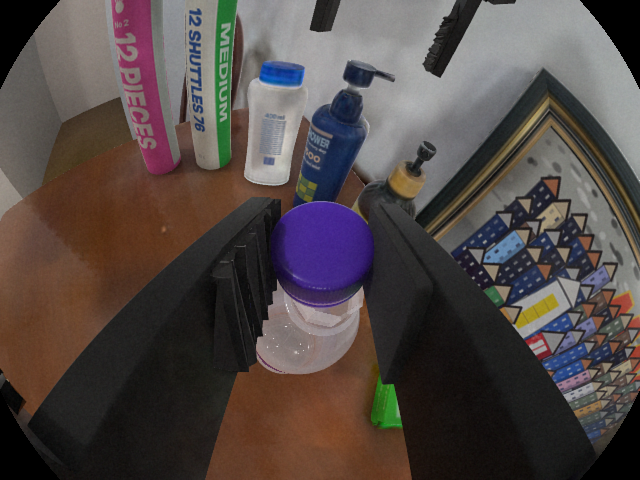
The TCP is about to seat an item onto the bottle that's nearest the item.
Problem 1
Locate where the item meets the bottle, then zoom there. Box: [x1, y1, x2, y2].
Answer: [230, 200, 390, 360]
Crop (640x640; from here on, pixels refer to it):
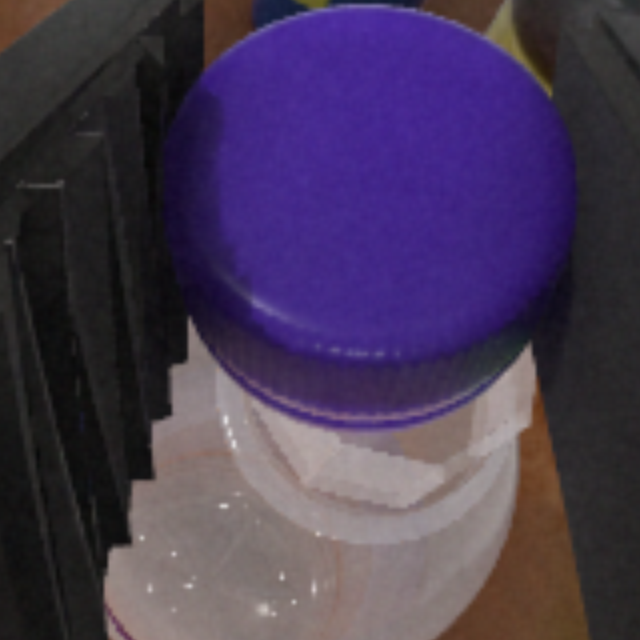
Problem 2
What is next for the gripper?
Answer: Tilt the item's tail end 11° to the right and 2° toward the bottom of the picture, pivoting on its leading end. Shift the item 5.1 mm to the right and 5.1 mm toward the bottom of the picture. Then push it straight on.
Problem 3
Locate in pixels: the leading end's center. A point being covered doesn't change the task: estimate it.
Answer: (364, 264)
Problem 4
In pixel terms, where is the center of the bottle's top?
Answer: (411, 342)
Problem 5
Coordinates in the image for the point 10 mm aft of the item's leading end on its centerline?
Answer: (368, 203)
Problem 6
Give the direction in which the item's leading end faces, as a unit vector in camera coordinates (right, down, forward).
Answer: [-0.03, 0.54, 0.84]
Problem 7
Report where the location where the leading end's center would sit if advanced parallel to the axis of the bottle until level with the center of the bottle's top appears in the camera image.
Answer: (353, 282)
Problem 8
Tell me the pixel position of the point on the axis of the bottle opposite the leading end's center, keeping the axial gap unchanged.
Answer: (424, 326)
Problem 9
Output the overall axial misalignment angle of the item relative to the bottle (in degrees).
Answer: 12
